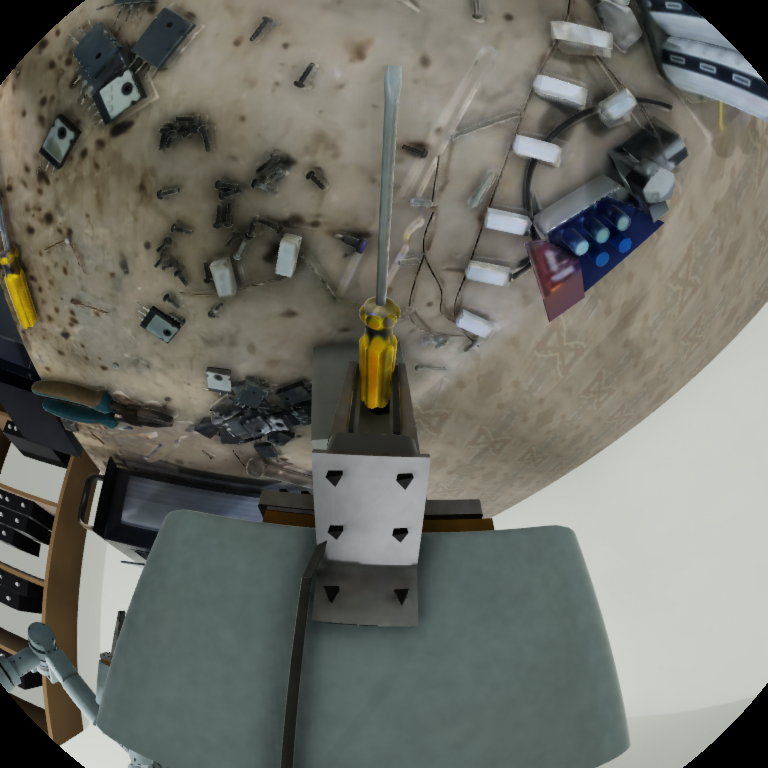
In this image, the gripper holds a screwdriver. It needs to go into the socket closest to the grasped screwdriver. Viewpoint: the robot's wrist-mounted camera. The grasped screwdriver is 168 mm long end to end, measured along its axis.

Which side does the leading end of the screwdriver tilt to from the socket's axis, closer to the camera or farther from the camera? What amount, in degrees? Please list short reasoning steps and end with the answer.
If it were straight, the screwdriver would be seen about 36° from end-on
It's seen about 37° from end-on
Its tail end leans 37 - 36 = 1° farther from the camera, so its leading end points closer to the camera
=> Closer, 1°
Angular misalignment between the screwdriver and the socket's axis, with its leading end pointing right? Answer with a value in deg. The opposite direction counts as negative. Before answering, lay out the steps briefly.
Leading end at (375, 398)
50 mm back along its center line: (378, 336)
If it were straight, that would be at (376, 337)
The difference has a component of 1.6 px right
At about 2.08 px/mm, that's 1.6 / 2.08 = 0.8 mm
Its tail end leans asin(0.8 / 50) = 1° that way, so its leading end points left
=> -1
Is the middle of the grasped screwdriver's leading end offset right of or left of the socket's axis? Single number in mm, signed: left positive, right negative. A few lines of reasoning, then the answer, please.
Leading end at (375, 398), socket at (381, 400)
Gap along the axis ≈ 9.2 mm
Pushed straight in, it lands at (375, 407)
Its miss has a component of 6.2 px left
Scale that way ≈ 1.61 px/mm
Offset = 6.2 / 1.61 = 3.9 mm
=> 3.9
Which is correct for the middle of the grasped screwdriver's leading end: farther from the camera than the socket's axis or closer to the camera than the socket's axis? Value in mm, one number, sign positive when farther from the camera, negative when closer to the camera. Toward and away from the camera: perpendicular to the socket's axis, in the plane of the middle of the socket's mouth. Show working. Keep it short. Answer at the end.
Leading end at (375, 398), socket at (381, 400)
Gap along the axis ≈ 9.2 mm
Pushed straight in, it lands at (375, 407)
Its miss has a component of 7.5 px closer to the camera
Scale that way ≈ 1.32 px/mm
Offset = 7.5 / 1.32 = 5.7 mm
=> -5.7
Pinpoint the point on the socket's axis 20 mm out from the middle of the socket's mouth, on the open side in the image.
(382, 380)
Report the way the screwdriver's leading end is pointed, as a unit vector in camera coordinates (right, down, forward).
[-0.05, 0.63, 0.77]
